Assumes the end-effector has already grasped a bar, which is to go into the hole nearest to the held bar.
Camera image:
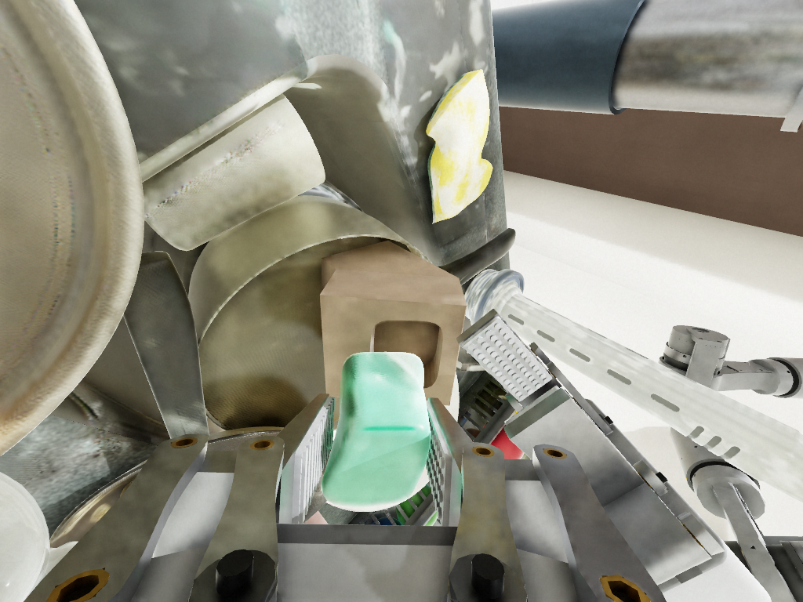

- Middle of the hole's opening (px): [404, 355]
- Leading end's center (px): [381, 391]
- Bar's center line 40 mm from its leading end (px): [376, 461]
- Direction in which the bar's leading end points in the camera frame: [-0.01, -0.39, 0.92]
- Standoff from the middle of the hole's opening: 29 mm
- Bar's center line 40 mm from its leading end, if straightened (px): [370, 465]
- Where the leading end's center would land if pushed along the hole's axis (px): [386, 355]

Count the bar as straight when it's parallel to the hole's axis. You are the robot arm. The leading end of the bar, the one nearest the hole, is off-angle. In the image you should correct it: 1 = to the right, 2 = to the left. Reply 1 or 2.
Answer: 1

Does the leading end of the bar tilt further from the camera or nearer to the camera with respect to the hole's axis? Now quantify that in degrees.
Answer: Further, 4 deg

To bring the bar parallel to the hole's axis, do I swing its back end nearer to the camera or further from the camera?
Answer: Further

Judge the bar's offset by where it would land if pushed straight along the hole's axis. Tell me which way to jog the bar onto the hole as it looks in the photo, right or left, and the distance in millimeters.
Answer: Right, 10 millimeters

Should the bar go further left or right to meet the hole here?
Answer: right
